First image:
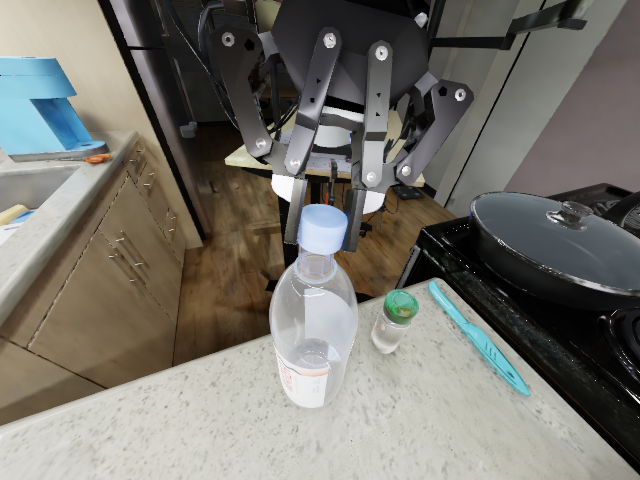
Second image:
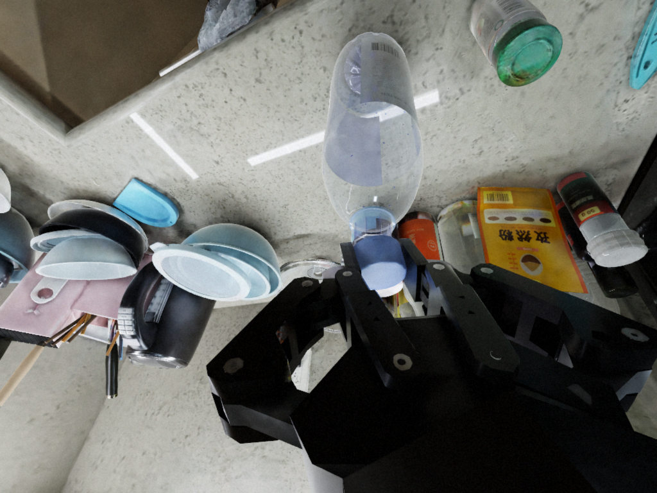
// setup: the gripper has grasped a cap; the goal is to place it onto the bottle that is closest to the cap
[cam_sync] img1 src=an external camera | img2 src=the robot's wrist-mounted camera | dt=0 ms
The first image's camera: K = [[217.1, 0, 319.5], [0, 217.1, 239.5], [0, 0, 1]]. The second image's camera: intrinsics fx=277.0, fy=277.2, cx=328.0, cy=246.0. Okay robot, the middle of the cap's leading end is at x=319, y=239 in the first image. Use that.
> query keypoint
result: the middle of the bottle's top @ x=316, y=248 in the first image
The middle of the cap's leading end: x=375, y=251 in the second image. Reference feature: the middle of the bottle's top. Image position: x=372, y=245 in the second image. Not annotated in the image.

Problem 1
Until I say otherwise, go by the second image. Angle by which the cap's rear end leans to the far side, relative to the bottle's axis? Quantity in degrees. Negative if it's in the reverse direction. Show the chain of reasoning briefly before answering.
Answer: If it were straight, the cap would be seen about 55° from end-on
It's seen about 52° from end-on
Its rear end leans 55 - 52 = 3° to the near side, so its leading end points to the far side
Final answer: -3
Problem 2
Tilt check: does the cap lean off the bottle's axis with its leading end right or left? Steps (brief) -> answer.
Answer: Leading end at x=375, y=251
10 mm back along its center line: x=378, y=264
If it were straight, that would be at x=375, y=265
The difference has a component of 2.5 px right
At about 1.73 px/mm, that's 2.5 / 1.73 = 1.4 mm
Its rear end leans asin(1.4 / 10) = 8° that way, so its leading end points left
Final answer: Left
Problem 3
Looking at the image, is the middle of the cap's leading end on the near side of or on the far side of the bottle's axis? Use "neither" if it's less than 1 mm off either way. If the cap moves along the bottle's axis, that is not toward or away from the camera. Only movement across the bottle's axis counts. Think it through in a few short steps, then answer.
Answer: The second image: leading end at x=375, y=251, bottle at x=372, y=245
The first image: leading end at x=319, y=239, bottle at x=316, y=248
Let g be the gap along the axis, d the offset away from the second image's camera, and s the offset to the right in the second image
s ≈ 1.9 mm
In the second image it looks 3.7 mm out along the axis: 0.81 g + 0.59 d = 3.7
In the first image it looks 5.6 mm out along the axis: 0.73 g - 0.68 d + 0.07 s = 5.6
Solving: g = 5.8 mm, d = -1.8 mm
Final answer: Near side
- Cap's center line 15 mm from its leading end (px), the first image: x=323, y=219
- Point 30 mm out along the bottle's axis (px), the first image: x=317, y=209
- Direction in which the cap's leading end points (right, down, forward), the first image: [-0.17, 0.79, 0.58]
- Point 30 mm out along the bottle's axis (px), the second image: x=372, y=288
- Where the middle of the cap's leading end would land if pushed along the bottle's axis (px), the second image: x=375, y=243
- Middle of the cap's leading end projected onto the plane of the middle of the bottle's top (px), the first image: x=318, y=246
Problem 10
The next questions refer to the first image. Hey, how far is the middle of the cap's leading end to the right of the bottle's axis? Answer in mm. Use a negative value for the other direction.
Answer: 1.7
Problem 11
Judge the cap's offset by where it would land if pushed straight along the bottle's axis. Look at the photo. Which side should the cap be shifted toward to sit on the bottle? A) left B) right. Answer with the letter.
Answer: A
